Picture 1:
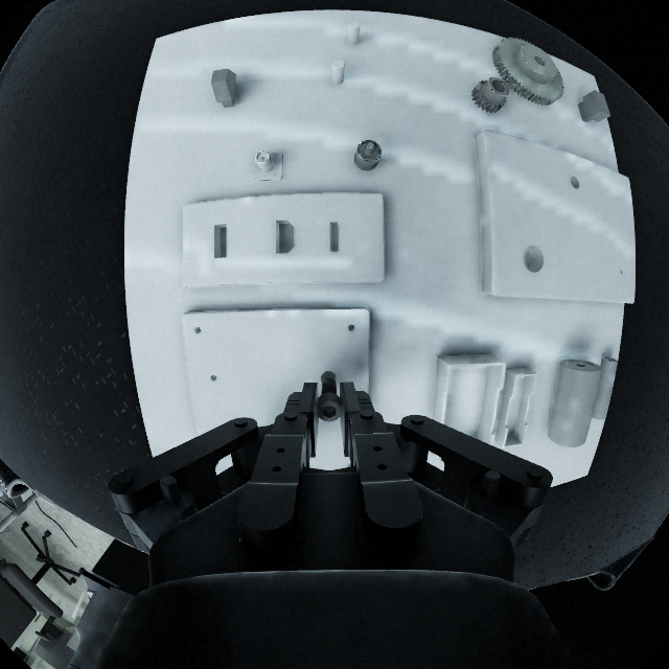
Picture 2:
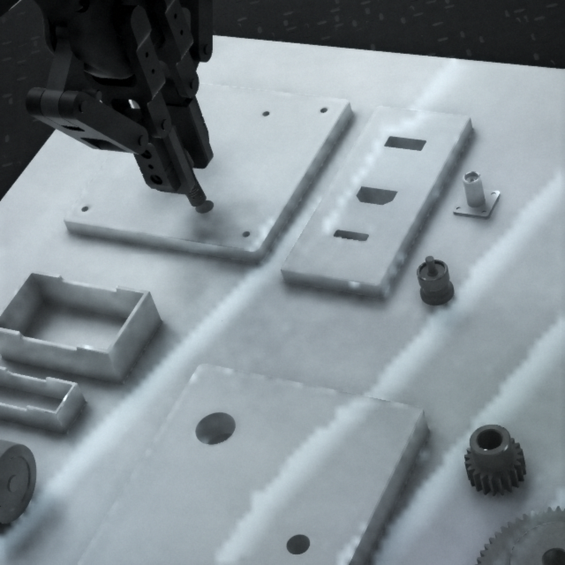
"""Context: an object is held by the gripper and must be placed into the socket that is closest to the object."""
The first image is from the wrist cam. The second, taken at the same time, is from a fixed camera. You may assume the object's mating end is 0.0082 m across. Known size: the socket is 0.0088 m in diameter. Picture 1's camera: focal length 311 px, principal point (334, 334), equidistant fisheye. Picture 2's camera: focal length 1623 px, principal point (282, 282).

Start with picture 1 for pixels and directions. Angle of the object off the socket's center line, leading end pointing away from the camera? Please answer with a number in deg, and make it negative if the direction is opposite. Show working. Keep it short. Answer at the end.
If it were straight, the object would be seen about 19° from end-on
It's seen about 29° from end-on
Its tail end leans 29 - 19 = 10° farther from the camera, so its leading end points closer to the camera
Answer: -10
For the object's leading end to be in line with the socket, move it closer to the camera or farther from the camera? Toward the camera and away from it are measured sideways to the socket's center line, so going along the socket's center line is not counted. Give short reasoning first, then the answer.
Picture 1: leading end at (329, 383), socket at (328, 378)
Picture 2: leading end at (199, 201), socket at (204, 206)
Let g be the gap along the axis, d the offset away from picture 1's camera, and s the offset to the right in picture 1
s ≈ 0.3 mm
In picture 1 it looks 2.9 mm out along the axis: 0.32 g + 0.95 d = 2.9
In picture 2 it looks 3.2 mm out along the axis: 0.77 g + 0.42 d - 0.48 s = 3.2
Solving: g = 3.3 mm, d = 1.9 mm
Answer: closer
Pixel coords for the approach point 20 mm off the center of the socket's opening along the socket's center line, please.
(328, 390)
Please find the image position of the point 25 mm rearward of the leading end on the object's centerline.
(329, 408)
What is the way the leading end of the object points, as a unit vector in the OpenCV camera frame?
[-0.02, -0.34, 0.94]
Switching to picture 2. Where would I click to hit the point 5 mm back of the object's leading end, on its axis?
(194, 193)
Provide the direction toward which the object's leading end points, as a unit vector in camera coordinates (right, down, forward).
[0.37, 0.71, 0.59]
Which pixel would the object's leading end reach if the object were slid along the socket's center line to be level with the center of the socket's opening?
(200, 206)
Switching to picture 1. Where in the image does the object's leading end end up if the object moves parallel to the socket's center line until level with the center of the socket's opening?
(329, 381)
